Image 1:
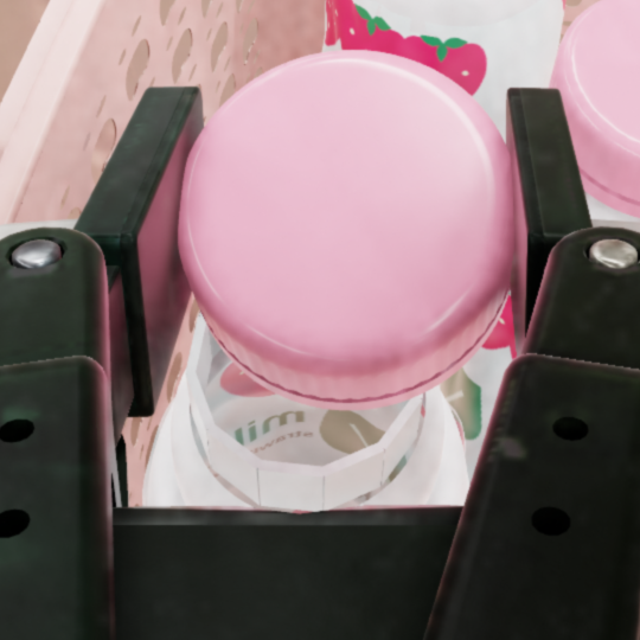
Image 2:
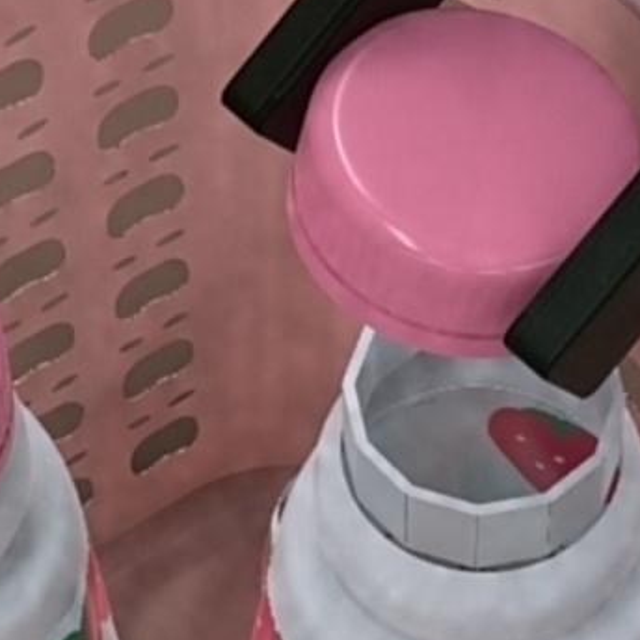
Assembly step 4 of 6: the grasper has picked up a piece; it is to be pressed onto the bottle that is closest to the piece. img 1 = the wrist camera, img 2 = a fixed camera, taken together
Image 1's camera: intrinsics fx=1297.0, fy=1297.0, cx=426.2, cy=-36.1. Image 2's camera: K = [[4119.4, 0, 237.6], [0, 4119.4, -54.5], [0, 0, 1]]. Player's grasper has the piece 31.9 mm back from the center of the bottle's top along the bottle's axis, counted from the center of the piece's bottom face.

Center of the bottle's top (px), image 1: (308, 355)
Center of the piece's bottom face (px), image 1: (353, 244)
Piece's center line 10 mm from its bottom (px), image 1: (349, 214)
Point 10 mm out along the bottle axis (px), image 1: (307, 322)
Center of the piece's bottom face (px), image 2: (456, 217)
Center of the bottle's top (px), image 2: (484, 391)
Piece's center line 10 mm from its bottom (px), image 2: (472, 164)
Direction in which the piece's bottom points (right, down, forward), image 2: [-0.14, 0.65, 0.74]
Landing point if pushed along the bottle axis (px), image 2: (451, 358)
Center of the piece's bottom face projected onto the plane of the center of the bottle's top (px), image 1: (349, 361)
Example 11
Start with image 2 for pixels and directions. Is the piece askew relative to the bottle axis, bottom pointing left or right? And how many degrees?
9° left
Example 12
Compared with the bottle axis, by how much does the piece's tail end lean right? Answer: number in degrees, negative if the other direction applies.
9
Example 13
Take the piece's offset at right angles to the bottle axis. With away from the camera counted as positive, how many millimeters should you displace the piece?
-4.4 mm
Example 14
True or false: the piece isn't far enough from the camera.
False
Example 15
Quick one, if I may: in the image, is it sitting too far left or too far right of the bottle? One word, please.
left
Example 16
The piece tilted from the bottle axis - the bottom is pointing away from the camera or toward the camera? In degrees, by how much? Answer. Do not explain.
5° toward
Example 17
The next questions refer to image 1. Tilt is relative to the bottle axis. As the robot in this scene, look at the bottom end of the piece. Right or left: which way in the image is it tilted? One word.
right
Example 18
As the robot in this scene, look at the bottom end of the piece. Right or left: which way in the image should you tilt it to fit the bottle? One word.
left
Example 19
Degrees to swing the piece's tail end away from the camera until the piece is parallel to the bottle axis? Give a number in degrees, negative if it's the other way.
10
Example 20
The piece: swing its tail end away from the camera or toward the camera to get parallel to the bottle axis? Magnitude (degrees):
10° away
